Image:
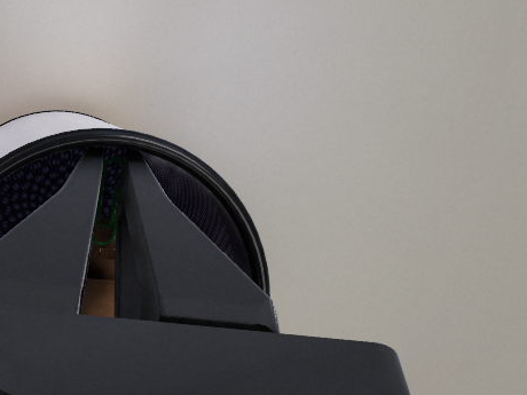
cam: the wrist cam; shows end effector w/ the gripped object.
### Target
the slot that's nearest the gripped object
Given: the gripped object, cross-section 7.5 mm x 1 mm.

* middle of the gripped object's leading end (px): (101, 245)
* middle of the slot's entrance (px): (120, 254)
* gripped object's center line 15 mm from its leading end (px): (107, 198)
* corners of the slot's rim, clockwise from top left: (98, 247), (140, 250), (141, 261), (98, 258)
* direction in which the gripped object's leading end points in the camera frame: [-0.12, 0.91, 0.40]
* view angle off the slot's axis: 56°
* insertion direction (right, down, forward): [-0.10, 0.91, 0.39]
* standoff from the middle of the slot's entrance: 2 mm
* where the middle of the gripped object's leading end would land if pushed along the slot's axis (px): (100, 252)
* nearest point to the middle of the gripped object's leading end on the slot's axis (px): (121, 247)
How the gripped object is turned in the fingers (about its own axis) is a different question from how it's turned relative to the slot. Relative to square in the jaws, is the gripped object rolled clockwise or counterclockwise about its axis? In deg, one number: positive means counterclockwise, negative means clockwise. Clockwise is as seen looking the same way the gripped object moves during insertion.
6
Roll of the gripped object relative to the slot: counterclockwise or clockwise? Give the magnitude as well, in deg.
counterclockwise, 4°
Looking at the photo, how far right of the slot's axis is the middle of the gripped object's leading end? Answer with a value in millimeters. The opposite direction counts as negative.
-5
